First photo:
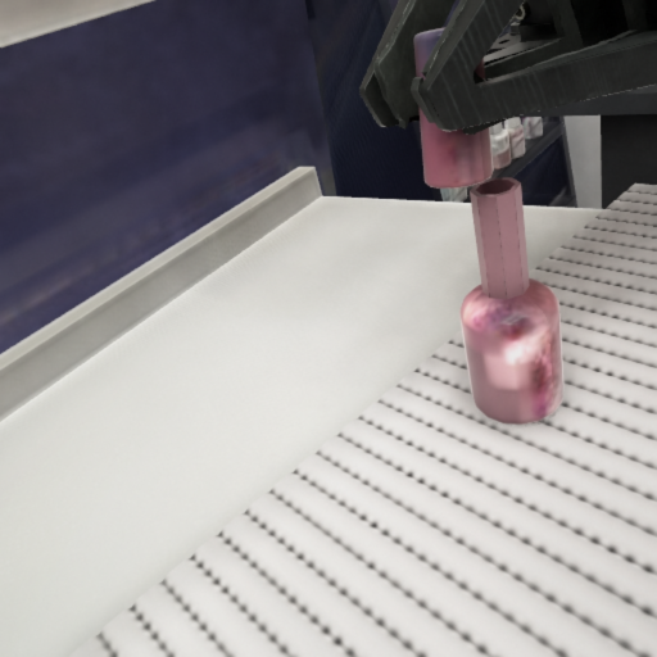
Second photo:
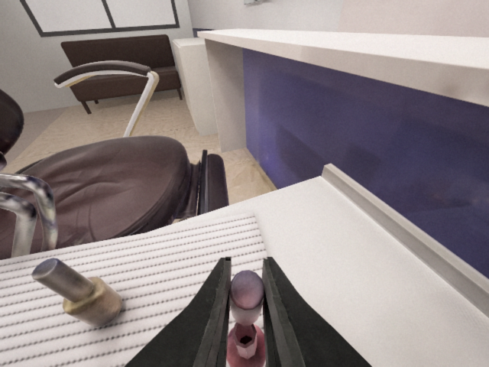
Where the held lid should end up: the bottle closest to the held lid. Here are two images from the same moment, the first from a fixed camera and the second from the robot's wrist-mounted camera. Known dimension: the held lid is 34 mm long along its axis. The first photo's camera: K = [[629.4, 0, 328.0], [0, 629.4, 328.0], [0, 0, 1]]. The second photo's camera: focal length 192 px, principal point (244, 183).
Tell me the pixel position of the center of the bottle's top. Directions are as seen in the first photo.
(494, 187)
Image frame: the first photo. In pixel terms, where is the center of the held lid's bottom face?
(459, 180)
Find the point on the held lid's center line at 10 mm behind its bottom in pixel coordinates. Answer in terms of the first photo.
(455, 138)
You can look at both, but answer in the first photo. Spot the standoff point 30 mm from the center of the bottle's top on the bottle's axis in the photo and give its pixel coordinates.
(481, 62)
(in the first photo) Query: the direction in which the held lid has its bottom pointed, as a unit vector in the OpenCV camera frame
[0.17, 0.89, 0.43]
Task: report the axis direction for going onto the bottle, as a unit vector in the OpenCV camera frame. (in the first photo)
[0.24, 0.82, 0.52]
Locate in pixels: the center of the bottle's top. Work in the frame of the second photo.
(244, 332)
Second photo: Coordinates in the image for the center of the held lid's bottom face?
(245, 306)
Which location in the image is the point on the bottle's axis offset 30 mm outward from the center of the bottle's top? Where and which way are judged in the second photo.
(240, 313)
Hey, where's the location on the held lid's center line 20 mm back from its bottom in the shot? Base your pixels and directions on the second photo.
(246, 296)
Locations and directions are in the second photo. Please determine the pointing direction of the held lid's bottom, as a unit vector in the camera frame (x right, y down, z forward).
[-0.01, 0.69, 0.73]
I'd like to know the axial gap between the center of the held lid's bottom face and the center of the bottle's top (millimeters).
5 mm
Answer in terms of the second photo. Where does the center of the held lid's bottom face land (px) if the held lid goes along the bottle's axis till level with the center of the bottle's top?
(246, 310)
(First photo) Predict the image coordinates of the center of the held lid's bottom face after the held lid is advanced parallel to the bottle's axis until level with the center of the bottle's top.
(462, 201)
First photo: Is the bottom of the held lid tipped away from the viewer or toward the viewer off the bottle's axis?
Toward
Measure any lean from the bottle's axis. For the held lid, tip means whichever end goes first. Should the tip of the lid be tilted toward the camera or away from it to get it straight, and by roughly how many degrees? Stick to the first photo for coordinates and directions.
Away from the camera, 7°
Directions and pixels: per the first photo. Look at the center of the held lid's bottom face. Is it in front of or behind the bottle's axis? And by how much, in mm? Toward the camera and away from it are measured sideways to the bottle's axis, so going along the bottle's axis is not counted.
In front, 5 mm
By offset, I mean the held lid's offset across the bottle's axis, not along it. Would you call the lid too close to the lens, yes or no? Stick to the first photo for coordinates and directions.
Yes
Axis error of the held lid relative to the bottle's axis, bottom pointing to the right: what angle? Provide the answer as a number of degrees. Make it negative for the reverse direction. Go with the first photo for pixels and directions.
-3
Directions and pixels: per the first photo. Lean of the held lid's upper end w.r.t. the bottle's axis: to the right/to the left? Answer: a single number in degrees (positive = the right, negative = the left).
3
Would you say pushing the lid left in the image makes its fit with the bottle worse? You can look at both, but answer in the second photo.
No
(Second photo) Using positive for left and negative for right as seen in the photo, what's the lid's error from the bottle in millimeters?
-1 mm
